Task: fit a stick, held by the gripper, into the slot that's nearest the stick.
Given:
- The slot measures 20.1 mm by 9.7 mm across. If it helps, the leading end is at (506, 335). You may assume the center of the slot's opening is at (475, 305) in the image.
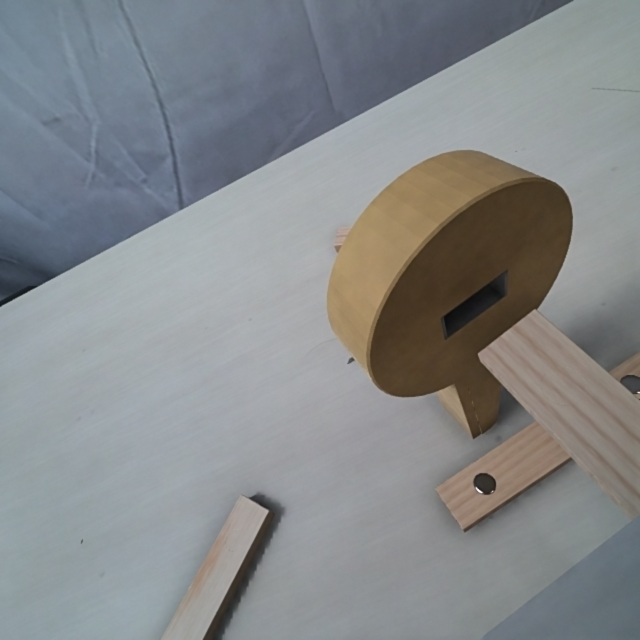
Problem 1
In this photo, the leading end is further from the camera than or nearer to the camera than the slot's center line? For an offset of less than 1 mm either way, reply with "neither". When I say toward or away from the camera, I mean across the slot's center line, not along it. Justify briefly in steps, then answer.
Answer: Leading end at (506, 335), slot at (475, 305)
Gap along the axis ≈ 10.9 mm
Pushed straight in, it lands at (475, 311)
Its miss has a component of 3.2 px further from the camera
Scale that way ≈ 1.8 px/mm
Offset = 3.2 / 1.8 = 1.8 mm
So: Further
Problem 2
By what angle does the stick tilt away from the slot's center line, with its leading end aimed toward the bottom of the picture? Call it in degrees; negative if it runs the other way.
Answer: -6
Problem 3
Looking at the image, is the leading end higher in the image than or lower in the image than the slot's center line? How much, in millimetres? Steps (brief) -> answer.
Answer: Leading end at (506, 335), slot at (475, 305)
Gap along the axis ≈ 10.9 mm
Pushed straight in, it lands at (475, 311)
Its miss has a component of 4.3 px toward the bottom of the picture
Scale that way ≈ 3.84 px/mm
Offset = 4.3 / 3.84 = 1.1 mm
So: Lower, 1.1 mm
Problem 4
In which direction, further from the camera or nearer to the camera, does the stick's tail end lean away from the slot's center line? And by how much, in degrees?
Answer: Further, 8°
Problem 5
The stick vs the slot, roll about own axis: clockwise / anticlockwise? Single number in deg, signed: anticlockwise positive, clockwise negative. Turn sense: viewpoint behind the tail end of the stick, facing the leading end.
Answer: 12
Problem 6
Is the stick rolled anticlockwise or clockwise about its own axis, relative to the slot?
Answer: Anticlockwise
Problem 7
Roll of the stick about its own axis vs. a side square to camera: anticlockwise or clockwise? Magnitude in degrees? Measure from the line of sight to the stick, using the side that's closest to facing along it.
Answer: Clockwise, 11°
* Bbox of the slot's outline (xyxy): [443, 272, 504, 337]
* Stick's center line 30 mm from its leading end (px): (609, 435)
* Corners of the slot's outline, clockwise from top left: (443, 316), (504, 272), (504, 295), (447, 337)
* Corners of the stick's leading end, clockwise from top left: (476, 353), (535, 308), (534, 318), (479, 360)
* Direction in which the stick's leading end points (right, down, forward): [-0.49, -0.69, 0.53]
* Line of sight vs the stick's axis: 76°
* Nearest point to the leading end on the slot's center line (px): (507, 330)
